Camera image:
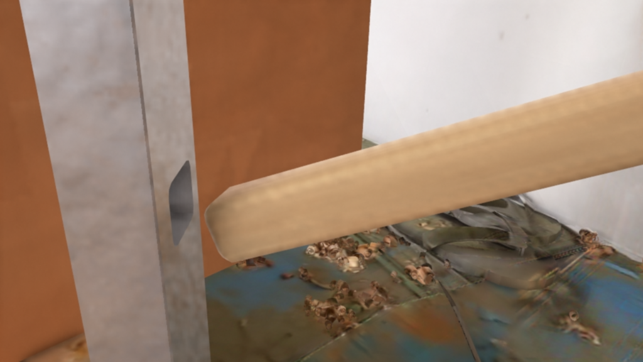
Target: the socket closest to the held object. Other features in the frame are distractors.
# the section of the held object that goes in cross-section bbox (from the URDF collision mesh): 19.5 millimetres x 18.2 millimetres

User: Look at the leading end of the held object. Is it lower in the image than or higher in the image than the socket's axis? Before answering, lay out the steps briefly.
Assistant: Leading end at (223, 225), socket at (182, 202)
Gap along the axis ≈ 10.0 mm
Pushed straight in, it lands at (189, 223)
Its miss has a component of 20.9 px down in the image
Scale that way ≈ 3.56 px/mm
Offset = 20.9 / 3.56 = 5.9 mm
Answer: lower
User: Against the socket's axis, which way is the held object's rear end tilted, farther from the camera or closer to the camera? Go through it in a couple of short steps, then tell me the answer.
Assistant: If it were straight, the held object would be seen about 78° from end-on
It's seen about 60° from end-on
Its rear end leans 78 - 60 = 18° closer to the camera, so its leading end points farther from the camera
Answer: closer
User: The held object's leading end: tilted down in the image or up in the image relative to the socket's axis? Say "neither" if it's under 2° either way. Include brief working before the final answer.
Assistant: Leading end at (223, 225)
50 mm back along its center line: (388, 182)
If it were straight, that would be at (398, 235)
The difference has a component of 51.1 px up in the image
At about 3.69 px/mm, that's 51.1 / 3.69 = 13.8 mm
Its rear end leans asin(13.8 / 50) = 16° that way, so its leading end points down in the image
Answer: down
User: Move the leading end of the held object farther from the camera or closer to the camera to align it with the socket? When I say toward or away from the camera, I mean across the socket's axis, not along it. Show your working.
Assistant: Leading end at (223, 225), socket at (182, 202)
Gap along the axis ≈ 10.0 mm
Pushed straight in, it lands at (189, 223)
Its miss has a component of 8.8 px farther from the camera
Scale that way ≈ 0.99 px/mm
Offset = 8.8 / 0.99 = 8.9 mm
Answer: closer
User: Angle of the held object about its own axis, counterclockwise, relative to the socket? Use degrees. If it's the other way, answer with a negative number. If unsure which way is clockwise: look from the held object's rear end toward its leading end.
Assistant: -8
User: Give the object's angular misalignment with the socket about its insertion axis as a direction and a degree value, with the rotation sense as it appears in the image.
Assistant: clockwise 8 deg
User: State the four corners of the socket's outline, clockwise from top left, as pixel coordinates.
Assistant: (189, 155), (194, 214), (174, 252), (167, 188)
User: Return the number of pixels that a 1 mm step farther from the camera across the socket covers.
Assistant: 1.0
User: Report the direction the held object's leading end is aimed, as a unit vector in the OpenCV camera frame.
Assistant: [-0.91, 0.25, 0.33]
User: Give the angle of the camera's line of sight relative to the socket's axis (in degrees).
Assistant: 74
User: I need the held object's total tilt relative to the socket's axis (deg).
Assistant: 25
